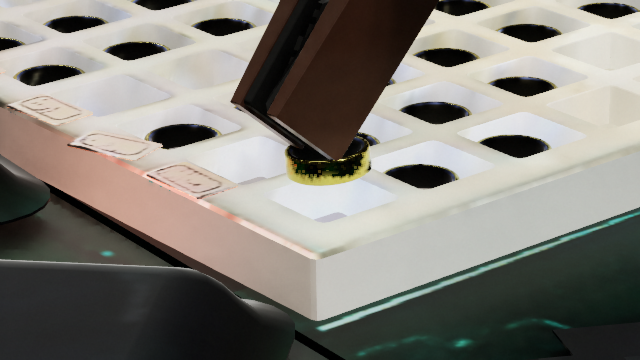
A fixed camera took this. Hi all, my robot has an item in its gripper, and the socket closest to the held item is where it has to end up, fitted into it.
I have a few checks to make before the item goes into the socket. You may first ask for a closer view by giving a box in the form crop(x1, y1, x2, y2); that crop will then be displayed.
crop(210, 70, 430, 290)
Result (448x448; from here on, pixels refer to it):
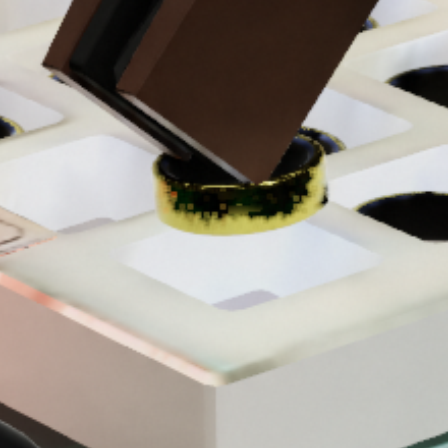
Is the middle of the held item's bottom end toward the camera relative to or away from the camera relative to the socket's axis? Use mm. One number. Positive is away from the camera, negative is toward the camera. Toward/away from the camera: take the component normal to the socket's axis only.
0.1
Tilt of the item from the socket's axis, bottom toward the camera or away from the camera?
toward
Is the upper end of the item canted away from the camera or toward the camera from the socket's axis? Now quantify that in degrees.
away, 2 degrees
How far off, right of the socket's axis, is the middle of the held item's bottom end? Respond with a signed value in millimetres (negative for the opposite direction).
-0.3
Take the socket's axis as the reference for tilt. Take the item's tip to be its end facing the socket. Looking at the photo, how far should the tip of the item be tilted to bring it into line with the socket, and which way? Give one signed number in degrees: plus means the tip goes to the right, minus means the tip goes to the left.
-4°
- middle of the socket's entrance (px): (245, 256)
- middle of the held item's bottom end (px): (242, 207)
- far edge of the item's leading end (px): (242, 178)
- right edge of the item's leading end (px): (329, 199)
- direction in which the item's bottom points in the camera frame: [0.09, 0.94, 0.33]
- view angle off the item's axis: 71 degrees
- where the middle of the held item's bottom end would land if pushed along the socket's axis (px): (243, 256)
